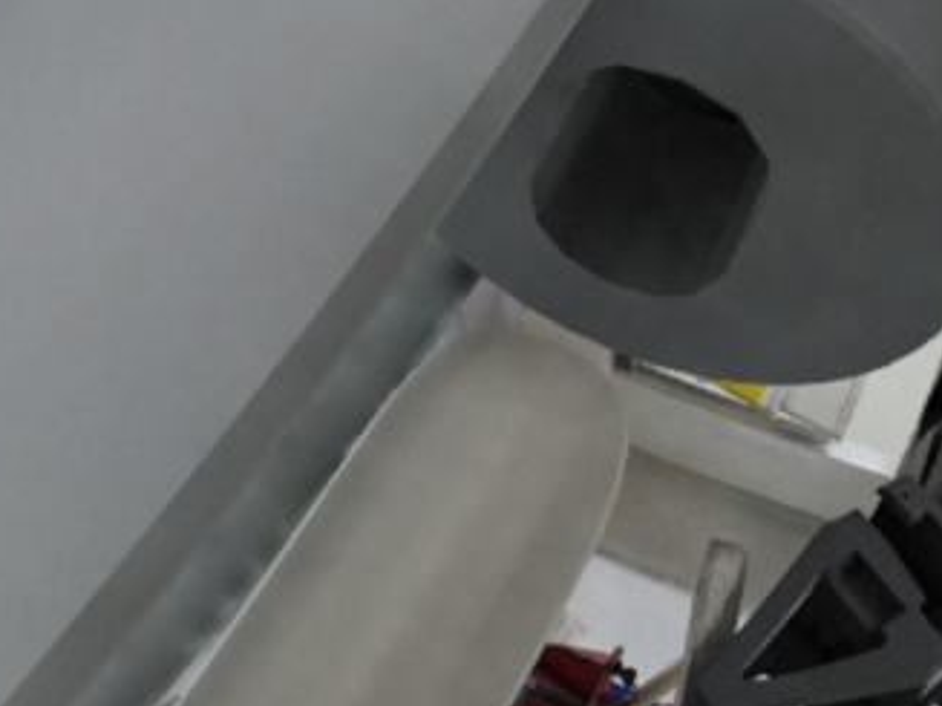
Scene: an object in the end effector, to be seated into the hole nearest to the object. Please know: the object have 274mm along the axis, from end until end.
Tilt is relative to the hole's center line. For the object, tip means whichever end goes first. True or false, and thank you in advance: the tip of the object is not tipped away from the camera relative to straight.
True
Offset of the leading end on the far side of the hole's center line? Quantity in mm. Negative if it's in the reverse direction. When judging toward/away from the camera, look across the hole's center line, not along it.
3
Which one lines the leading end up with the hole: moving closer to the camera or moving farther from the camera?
Closer
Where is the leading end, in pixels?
(549, 376)
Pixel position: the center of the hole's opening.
(640, 194)
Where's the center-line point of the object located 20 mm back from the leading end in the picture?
(398, 632)
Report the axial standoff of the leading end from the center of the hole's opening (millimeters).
15 mm
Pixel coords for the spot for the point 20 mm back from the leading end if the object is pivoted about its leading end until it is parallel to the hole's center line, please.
(401, 631)
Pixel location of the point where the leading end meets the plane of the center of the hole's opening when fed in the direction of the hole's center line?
(633, 214)
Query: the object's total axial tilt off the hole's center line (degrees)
2.6°
